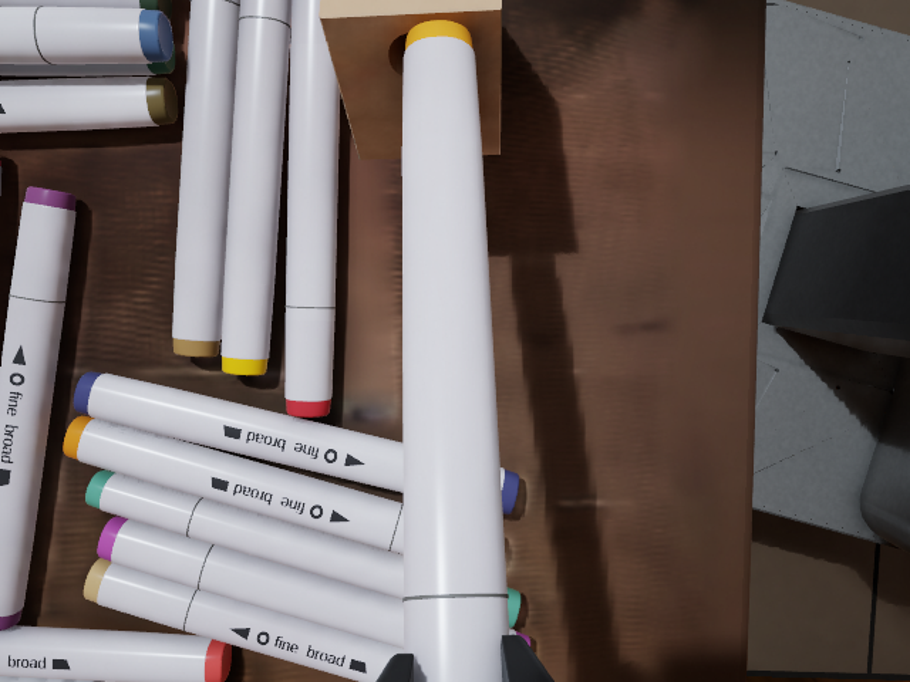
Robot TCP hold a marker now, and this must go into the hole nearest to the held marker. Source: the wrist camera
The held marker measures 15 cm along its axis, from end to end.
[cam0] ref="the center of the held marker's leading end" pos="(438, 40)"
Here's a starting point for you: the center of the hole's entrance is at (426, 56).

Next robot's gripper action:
Move the marker 2.8 mm to the left and 5.4 mm away from the viewer. Then slide it straight in.
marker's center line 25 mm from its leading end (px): (441, 134)
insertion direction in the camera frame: [-0.01, -0.92, 0.39]
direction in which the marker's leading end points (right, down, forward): [-0.03, -0.92, 0.39]
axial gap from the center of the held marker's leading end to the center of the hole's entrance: 0.7 mm
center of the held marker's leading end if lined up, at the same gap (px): (426, 59)
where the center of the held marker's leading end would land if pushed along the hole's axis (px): (438, 38)
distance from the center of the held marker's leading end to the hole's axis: 6.0 mm
